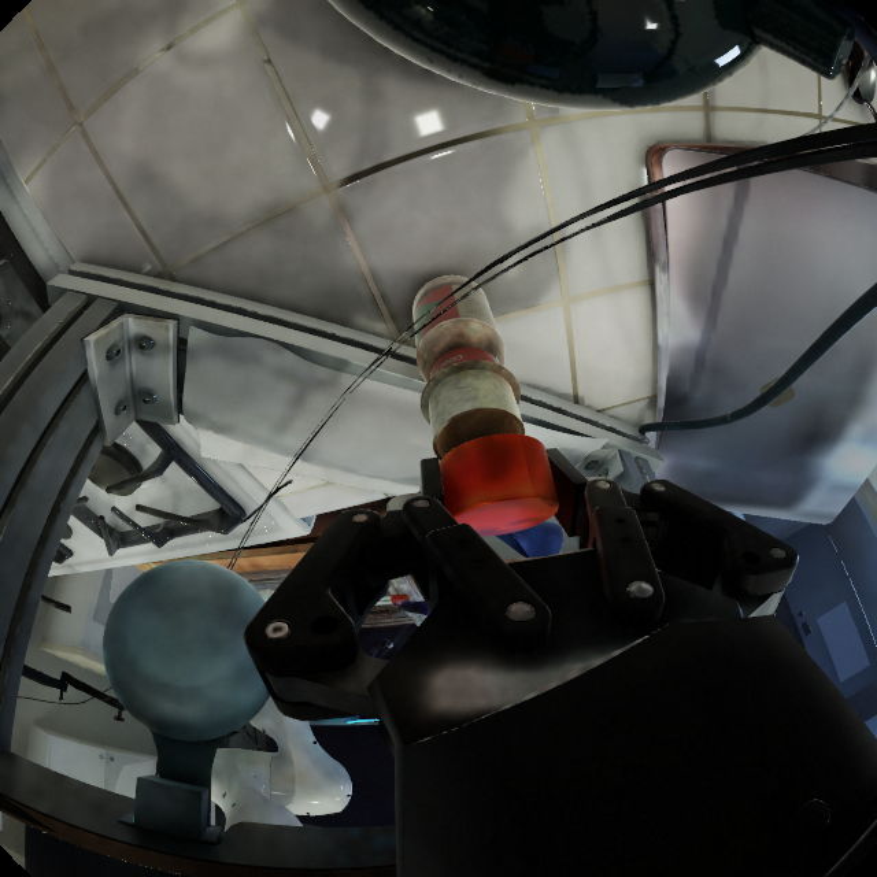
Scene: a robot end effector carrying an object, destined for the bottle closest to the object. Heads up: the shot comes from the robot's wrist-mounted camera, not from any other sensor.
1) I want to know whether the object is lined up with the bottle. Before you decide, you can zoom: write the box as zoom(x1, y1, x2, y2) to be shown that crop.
zoom(370, 340, 600, 570)
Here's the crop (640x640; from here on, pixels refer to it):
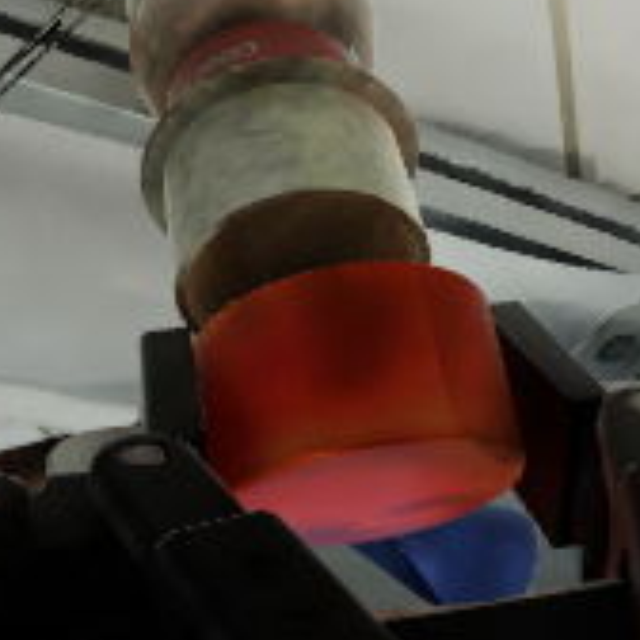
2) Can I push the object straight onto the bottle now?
No. Swing the object's tail end 13° closer to the camera, pivoting on its leading end. Shift the object 3.5 mm left and 3.1 mm closer to the camera. Then guide it straight on.
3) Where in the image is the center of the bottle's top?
(304, 283)
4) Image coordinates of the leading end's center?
(341, 337)
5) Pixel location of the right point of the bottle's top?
(432, 255)
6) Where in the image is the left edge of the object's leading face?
(194, 364)
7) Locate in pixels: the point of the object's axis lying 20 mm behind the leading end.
(365, 468)
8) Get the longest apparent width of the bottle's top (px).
261 px
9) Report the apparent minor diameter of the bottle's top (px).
172 px
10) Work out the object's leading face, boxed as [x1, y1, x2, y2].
[192, 259, 487, 399]
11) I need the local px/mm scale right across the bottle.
6.9
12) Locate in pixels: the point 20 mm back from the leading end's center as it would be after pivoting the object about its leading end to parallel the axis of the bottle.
(367, 454)
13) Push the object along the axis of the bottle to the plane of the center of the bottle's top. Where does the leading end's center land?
(331, 291)
